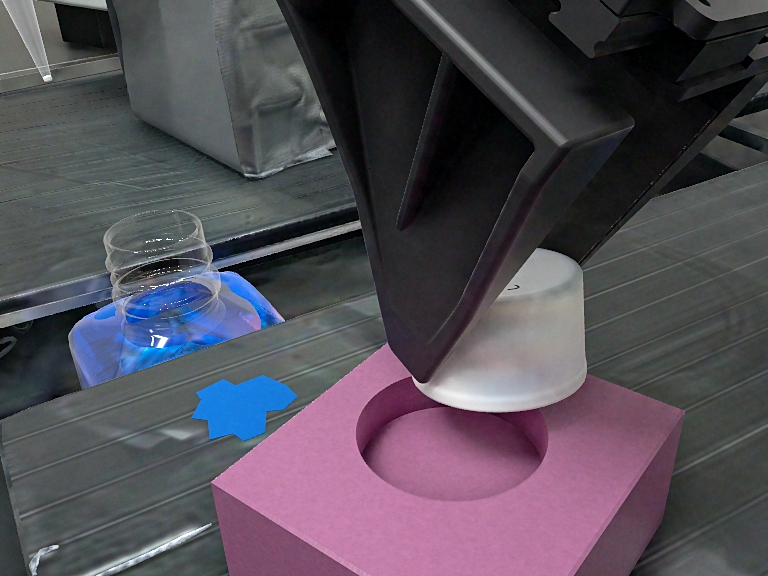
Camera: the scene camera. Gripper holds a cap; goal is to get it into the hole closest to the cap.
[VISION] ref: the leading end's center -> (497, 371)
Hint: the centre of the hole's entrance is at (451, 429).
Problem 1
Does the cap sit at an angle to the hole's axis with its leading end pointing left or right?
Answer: right

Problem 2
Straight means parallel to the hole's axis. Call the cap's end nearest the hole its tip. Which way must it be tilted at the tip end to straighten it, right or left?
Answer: left

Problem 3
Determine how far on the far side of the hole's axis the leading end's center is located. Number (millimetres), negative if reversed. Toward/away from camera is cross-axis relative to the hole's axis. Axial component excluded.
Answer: 16

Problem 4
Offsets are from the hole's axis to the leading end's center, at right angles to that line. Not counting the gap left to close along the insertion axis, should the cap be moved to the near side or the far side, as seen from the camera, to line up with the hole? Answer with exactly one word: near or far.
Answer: near

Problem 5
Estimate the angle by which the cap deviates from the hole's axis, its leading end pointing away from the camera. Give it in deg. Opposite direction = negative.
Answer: -12

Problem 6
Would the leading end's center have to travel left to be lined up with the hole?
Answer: yes

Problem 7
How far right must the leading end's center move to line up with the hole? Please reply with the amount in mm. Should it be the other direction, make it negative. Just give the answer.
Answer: -10
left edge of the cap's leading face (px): (412, 372)
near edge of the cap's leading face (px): (497, 413)
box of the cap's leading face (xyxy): [412, 336, 586, 413]
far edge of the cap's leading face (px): (498, 336)
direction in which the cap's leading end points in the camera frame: [0.08, 0.94, 0.34]
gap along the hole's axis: 5 mm
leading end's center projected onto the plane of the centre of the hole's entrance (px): (497, 387)
